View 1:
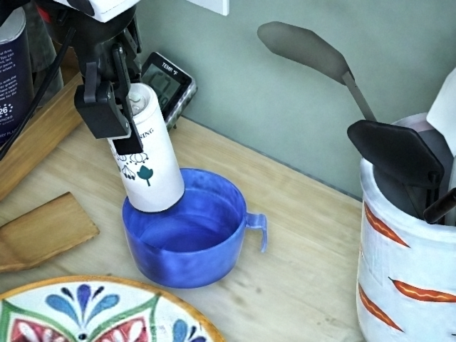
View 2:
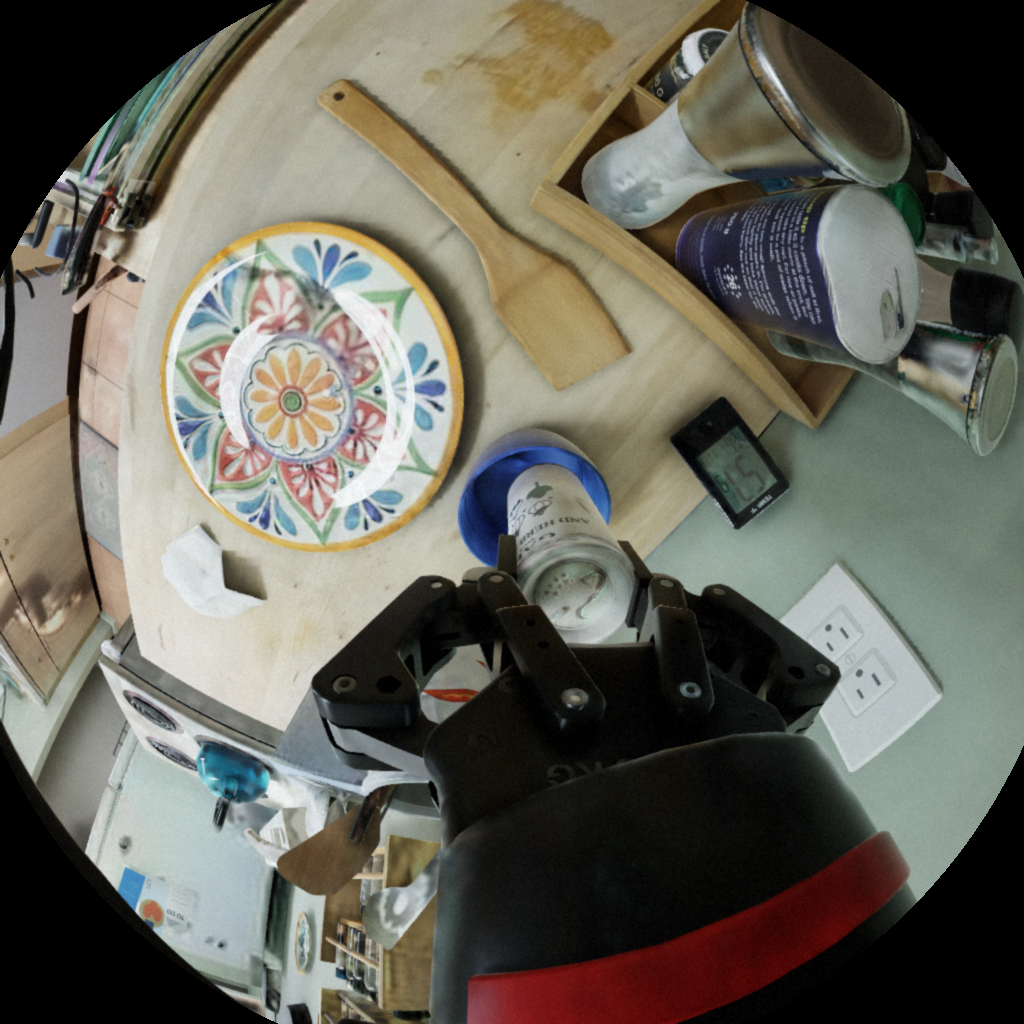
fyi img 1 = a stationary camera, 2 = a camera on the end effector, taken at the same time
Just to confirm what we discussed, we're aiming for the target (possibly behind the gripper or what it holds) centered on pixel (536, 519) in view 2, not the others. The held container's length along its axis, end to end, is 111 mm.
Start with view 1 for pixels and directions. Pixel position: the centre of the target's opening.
(184, 209)
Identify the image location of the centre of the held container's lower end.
(157, 193)
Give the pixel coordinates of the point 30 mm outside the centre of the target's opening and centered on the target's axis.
(183, 184)
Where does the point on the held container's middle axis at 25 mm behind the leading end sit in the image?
(150, 173)
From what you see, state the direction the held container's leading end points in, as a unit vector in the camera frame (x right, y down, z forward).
[0.20, 0.69, 0.70]
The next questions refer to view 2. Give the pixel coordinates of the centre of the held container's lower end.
(546, 501)
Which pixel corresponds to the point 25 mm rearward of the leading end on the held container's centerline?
(550, 516)
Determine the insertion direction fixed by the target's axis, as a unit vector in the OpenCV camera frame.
[-0.06, -0.53, 0.84]
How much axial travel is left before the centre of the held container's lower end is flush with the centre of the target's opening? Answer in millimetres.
15.9 mm
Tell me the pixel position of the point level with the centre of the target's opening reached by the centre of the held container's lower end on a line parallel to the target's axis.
(543, 489)
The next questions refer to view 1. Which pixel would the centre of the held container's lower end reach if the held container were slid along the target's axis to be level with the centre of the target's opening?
(157, 206)
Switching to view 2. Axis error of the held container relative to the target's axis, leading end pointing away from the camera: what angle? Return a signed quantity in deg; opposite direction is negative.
11
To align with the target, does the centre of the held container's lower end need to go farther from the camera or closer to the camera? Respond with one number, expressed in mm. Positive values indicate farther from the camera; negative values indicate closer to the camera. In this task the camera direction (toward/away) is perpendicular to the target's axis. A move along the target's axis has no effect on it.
21.8
